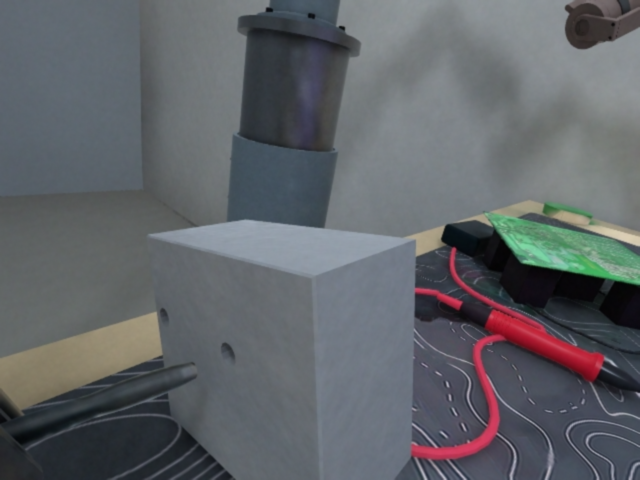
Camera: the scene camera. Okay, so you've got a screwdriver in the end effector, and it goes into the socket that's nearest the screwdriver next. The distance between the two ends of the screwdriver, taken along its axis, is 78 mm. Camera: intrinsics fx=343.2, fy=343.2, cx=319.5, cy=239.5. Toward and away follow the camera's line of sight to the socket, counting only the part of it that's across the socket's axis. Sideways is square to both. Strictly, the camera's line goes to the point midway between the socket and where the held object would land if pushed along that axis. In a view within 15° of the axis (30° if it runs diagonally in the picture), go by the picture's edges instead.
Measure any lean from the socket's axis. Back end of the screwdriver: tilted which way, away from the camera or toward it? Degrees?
Toward the camera, 6°
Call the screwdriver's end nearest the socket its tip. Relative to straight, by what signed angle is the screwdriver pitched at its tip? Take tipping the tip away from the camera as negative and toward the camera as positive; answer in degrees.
-6°
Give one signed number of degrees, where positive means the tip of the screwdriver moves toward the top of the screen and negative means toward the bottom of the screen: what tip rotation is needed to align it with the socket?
6
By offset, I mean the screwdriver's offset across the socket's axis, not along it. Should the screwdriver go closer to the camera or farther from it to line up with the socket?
Closer
